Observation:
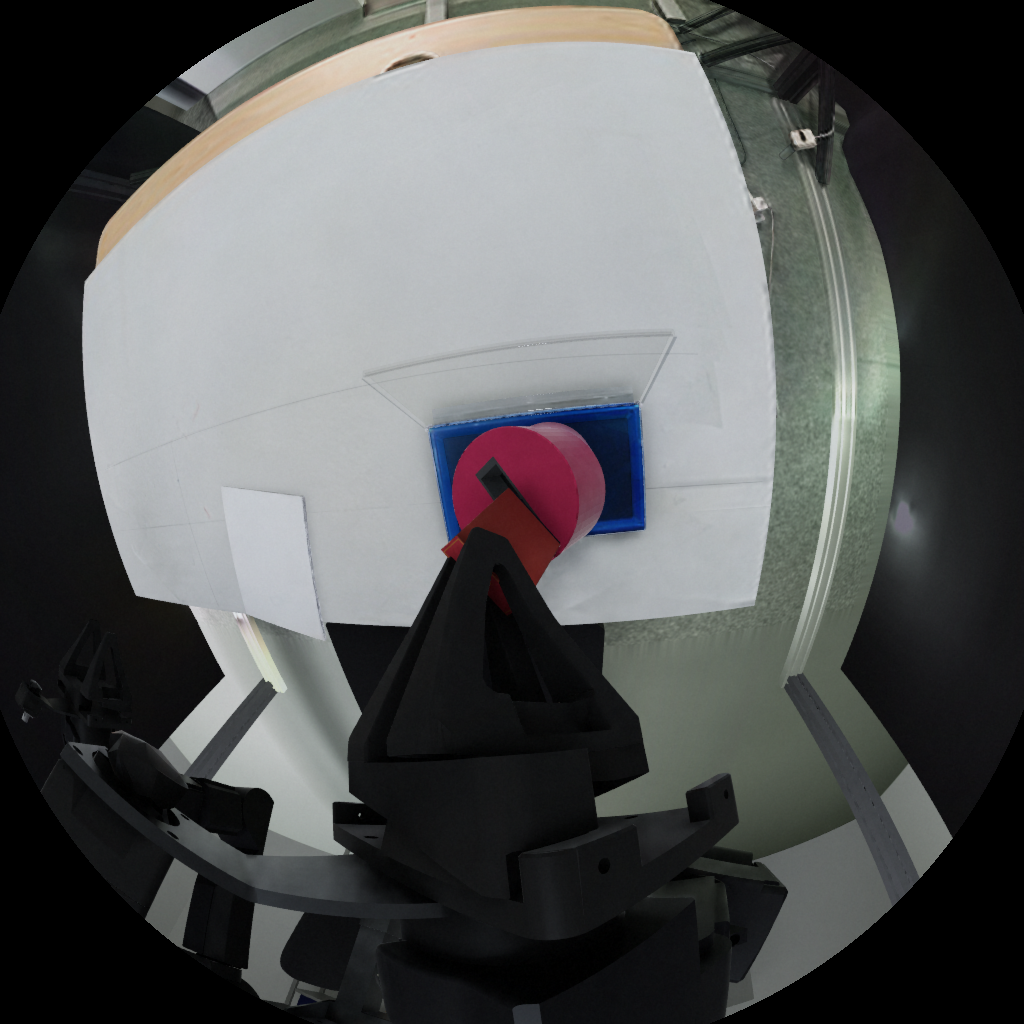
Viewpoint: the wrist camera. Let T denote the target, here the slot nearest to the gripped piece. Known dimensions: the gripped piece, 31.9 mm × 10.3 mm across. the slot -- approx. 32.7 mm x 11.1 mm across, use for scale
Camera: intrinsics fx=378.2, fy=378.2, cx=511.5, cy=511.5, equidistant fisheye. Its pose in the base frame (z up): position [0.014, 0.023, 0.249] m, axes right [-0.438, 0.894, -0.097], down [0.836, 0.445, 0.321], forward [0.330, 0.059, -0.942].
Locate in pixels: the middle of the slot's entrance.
(509, 500)

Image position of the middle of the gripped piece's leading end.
(528, 521)

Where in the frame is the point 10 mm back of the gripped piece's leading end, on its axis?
(519, 532)

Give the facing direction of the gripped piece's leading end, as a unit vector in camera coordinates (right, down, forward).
[0.39, -0.42, 0.82]

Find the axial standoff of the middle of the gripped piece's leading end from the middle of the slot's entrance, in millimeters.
7

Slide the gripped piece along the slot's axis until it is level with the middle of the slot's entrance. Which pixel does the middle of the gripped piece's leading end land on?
(535, 518)

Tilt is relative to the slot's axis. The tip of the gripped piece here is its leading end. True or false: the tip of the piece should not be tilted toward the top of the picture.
True

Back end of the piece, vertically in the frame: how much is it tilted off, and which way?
15°, down

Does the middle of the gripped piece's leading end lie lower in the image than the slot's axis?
yes

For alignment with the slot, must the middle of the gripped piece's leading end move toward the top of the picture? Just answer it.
yes

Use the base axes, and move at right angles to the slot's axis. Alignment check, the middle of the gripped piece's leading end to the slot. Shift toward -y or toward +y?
-y

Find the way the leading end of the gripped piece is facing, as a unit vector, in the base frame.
[-0.25, 0.21, -0.95]

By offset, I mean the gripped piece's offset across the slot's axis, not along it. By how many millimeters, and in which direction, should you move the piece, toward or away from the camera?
9 mm away from the camera

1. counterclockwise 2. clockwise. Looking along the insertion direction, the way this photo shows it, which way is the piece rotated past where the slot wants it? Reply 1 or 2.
2

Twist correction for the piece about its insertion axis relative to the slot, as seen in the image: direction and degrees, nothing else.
counterclockwise 2°

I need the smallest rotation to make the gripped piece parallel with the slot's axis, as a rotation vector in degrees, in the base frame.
[11, -8, -5]

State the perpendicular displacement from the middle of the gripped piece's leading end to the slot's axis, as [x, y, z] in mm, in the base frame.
[-0.1, -13.4, -6.1]

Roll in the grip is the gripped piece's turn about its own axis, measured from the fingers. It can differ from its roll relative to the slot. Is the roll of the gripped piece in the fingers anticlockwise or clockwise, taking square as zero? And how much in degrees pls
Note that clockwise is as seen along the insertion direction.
0 degrees

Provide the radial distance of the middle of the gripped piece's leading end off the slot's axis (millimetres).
15
